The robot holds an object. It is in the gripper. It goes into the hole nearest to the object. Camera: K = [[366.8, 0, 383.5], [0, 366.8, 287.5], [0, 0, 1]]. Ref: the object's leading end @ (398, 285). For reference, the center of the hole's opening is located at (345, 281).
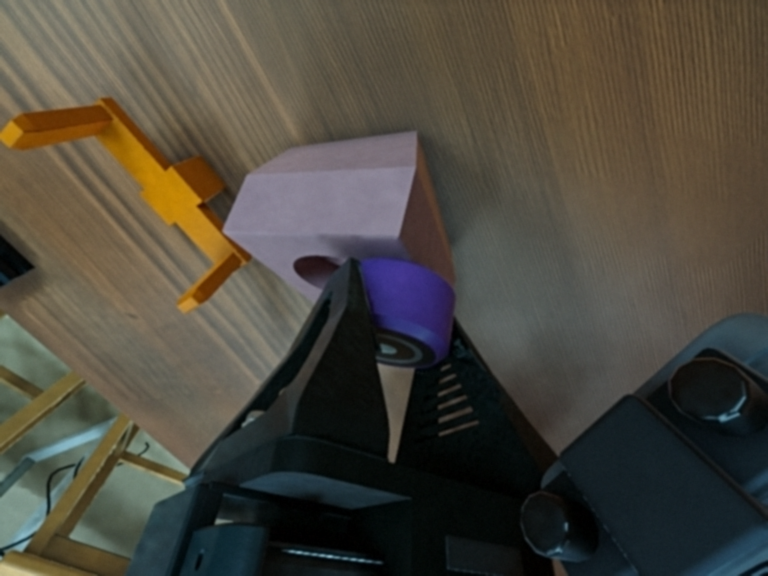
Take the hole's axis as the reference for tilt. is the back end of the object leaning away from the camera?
no
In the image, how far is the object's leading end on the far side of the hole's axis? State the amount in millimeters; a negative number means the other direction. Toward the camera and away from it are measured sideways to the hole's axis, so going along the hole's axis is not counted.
-19.5
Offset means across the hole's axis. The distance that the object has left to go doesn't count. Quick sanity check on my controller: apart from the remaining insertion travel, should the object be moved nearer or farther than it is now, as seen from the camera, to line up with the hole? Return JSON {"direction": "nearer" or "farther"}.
{"direction": "farther"}
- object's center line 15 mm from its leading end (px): (391, 319)
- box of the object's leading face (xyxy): [347, 254, 452, 311]
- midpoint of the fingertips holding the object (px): (394, 298)
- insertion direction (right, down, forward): [0.22, -0.91, 0.35]
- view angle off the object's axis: 61 degrees
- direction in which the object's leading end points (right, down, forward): [0.21, -0.86, 0.47]
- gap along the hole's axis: 3.2 mm
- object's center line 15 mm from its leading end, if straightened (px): (390, 321)
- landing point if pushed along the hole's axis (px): (400, 278)
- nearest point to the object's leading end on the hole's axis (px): (343, 287)
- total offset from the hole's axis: 29.9 mm
